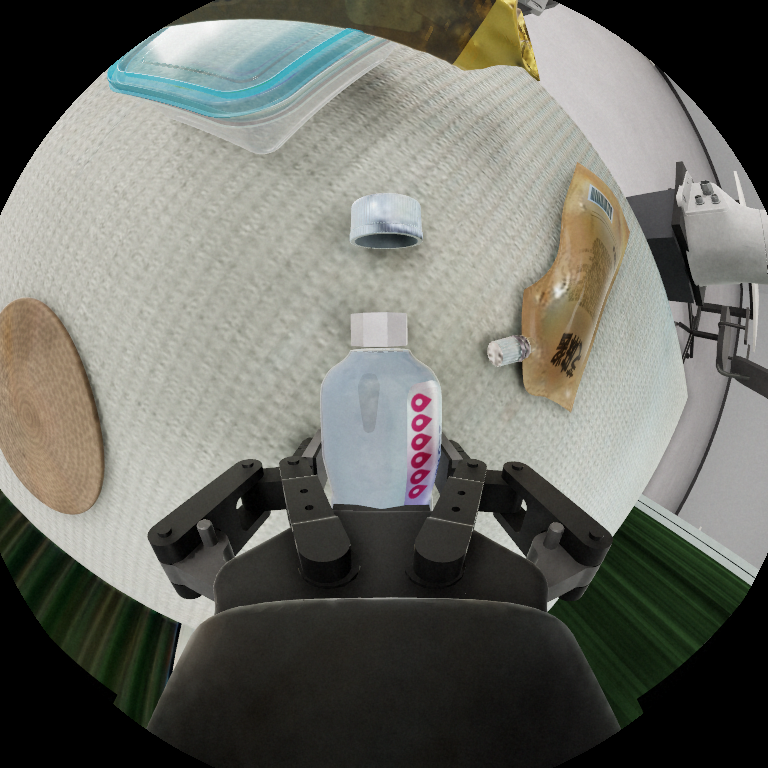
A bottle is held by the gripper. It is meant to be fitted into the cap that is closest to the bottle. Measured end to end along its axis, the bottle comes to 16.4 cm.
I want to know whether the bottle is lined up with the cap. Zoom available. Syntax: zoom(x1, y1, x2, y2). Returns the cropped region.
zoom(240, 150, 620, 530)
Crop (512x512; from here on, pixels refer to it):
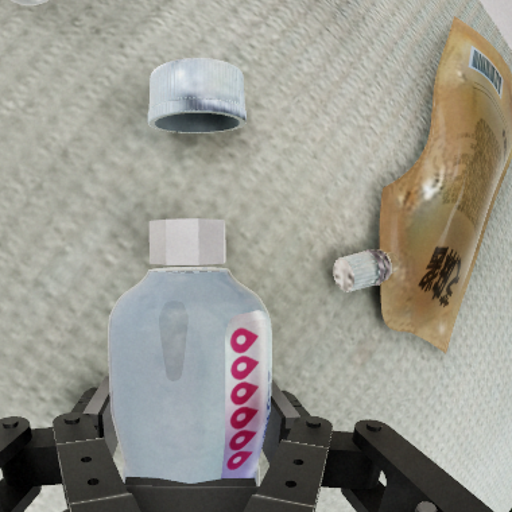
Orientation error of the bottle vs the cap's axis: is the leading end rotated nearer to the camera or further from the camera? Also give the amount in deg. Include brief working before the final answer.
If it were straight, the bottle would be seen about 91° from end-on
It's seen about 88° from end-on
Its rear end leans 91 - 88 = 3° nearer to the camera, so its leading end points further from the camera
Answer: 3 degrees further
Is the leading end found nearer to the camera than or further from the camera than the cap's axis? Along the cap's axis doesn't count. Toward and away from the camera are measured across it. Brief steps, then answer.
Leading end at (188, 220), cap at (197, 123)
Gap along the axis ≈ 31.3 mm
Pushed straight in, it lands at (187, 125)
Its miss has a component of 2.7 px further from the camera
Scale that way ≈ 0.69 px/mm
Offset = 2.7 / 0.69 = 3.9 mm
Answer: further
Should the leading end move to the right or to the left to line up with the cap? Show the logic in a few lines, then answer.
Leading end at (188, 220), cap at (197, 123)
Gap along the axis ≈ 31.3 mm
Pushed straight in, it lands at (187, 125)
Its miss has a component of 9.3 px to the left
Scale that way ≈ 3.16 px/mm
Offset = 9.3 / 3.16 = 2.9 mm
Answer: right
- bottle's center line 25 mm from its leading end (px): (188, 296)
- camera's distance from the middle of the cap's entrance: 12.6 cm
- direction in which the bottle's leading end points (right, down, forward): [0.00, -0.98, -0.20]
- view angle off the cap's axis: 77 degrees
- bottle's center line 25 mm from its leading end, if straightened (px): (188, 295)
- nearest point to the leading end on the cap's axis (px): (197, 220)
